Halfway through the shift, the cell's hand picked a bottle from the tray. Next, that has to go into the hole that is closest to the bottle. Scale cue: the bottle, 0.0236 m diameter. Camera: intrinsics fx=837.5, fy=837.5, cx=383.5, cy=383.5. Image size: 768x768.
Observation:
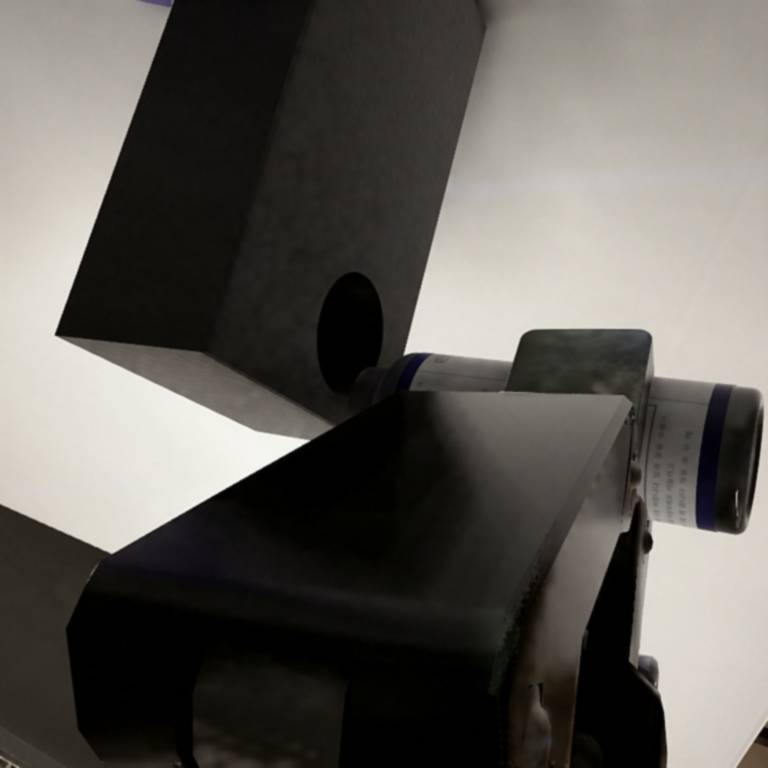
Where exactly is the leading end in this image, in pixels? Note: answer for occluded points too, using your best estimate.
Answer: (368, 407)
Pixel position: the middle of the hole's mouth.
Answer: (352, 334)
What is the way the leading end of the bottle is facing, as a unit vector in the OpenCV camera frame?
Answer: [-0.88, -0.11, 0.47]
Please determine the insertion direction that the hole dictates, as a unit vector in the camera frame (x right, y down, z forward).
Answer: [-0.87, -0.11, 0.49]
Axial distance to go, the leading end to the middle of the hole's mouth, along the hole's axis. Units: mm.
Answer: 4.8 mm
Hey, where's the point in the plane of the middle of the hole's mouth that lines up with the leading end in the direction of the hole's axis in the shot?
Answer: (347, 404)
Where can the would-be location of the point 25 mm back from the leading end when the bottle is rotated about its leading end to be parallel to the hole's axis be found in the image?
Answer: (486, 423)
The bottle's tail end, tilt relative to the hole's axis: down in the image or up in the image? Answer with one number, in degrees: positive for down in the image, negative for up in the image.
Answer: 0
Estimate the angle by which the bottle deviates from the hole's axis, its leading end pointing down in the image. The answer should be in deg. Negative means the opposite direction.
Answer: 0
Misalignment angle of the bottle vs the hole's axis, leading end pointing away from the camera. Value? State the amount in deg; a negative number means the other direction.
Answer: -1
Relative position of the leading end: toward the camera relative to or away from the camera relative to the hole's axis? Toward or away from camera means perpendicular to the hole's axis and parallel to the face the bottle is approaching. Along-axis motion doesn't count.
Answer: away
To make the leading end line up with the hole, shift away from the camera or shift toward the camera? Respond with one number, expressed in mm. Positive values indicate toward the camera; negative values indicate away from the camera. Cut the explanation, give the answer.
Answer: 1.1
